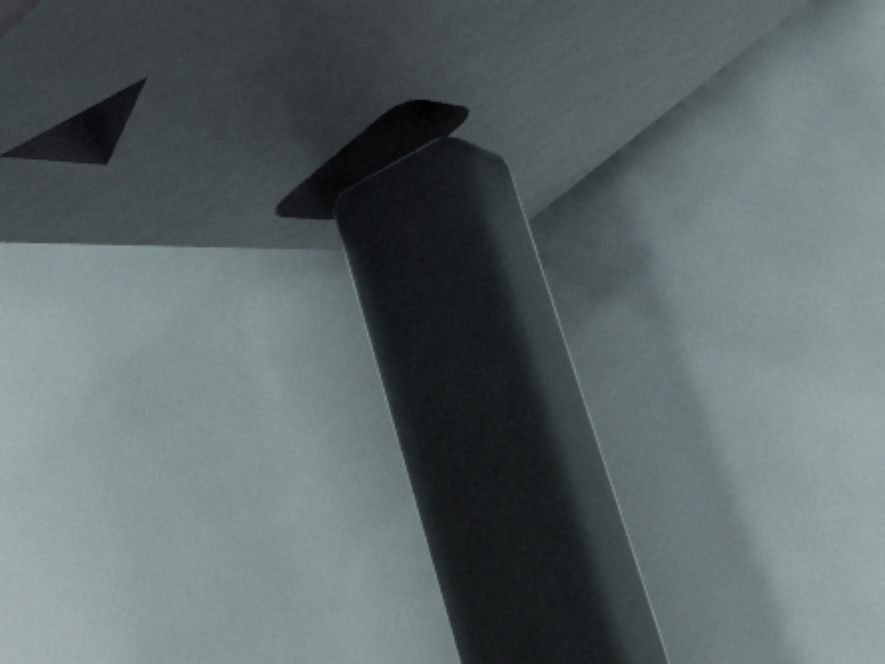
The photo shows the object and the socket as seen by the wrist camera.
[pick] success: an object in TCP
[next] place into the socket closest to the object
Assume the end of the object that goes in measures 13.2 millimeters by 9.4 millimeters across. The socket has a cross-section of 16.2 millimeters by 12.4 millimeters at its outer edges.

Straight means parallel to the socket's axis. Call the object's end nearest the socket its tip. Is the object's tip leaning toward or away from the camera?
It's leaning away from the camera.
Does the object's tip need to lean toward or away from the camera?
It needs to lean toward the camera.
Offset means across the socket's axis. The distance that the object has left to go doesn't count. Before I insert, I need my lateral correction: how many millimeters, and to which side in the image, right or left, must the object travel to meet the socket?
2.6 mm, left
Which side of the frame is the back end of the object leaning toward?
Left
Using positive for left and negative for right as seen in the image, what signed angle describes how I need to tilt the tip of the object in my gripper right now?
13°
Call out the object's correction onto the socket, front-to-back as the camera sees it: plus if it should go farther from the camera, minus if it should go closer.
+3.0 mm
